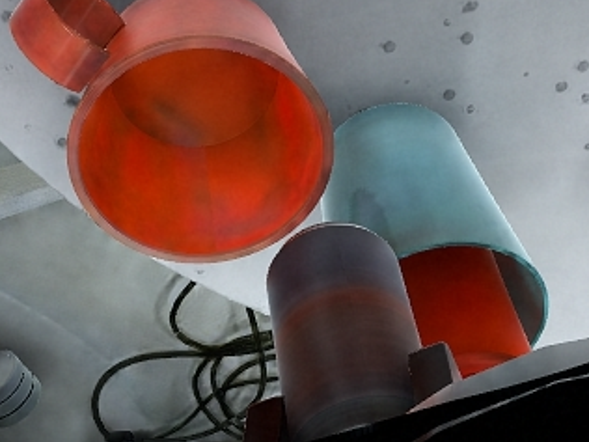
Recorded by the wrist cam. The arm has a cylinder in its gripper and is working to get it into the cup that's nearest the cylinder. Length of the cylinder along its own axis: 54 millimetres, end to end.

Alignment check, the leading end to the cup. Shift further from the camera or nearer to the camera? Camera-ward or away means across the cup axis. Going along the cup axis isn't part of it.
nearer
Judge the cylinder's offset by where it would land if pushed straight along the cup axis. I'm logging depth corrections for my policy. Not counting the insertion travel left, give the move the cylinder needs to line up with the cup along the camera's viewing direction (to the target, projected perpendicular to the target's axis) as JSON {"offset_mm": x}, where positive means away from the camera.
{"offset_mm": -12}
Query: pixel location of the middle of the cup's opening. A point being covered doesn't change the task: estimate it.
x=202, y=161
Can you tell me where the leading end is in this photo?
x=330, y=267
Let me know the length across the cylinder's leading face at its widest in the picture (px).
120 px
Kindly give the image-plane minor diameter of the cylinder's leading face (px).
91 px
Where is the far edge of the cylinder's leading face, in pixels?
x=335, y=311
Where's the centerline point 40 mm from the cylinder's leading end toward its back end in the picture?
x=359, y=409
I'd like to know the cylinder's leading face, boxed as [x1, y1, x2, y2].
[270, 219, 389, 311]
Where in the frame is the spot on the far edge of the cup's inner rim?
x=221, y=255
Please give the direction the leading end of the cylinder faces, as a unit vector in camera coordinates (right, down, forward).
[-0.09, -0.68, 0.73]
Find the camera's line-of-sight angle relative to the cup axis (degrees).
33.8°
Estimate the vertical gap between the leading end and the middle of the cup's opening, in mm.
29 mm
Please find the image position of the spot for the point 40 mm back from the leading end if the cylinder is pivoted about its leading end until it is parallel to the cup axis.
x=361, y=408
